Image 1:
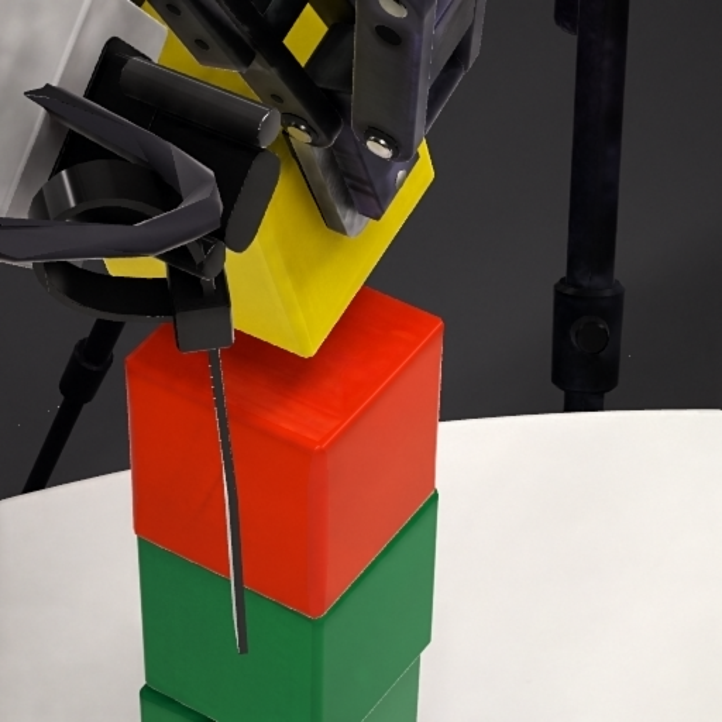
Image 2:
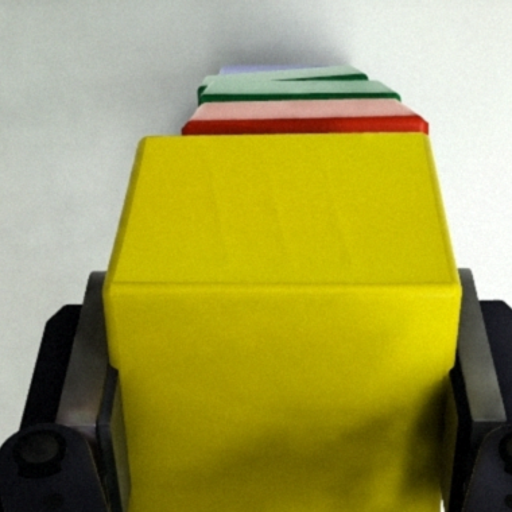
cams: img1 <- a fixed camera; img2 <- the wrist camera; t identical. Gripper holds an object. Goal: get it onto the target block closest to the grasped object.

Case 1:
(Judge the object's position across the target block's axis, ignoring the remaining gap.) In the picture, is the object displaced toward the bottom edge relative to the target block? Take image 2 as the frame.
No
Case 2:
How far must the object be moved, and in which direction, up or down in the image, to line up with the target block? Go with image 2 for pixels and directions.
2.3 mm down
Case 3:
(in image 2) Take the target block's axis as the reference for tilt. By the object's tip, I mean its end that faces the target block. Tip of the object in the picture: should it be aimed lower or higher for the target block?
lower
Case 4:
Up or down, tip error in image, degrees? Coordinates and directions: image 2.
Up 20°
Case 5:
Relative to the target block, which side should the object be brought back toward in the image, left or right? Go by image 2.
Right
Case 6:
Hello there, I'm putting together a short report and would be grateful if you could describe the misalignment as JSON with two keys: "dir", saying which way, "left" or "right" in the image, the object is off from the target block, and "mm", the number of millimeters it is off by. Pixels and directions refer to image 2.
{"dir": "left", "mm": 4.8}
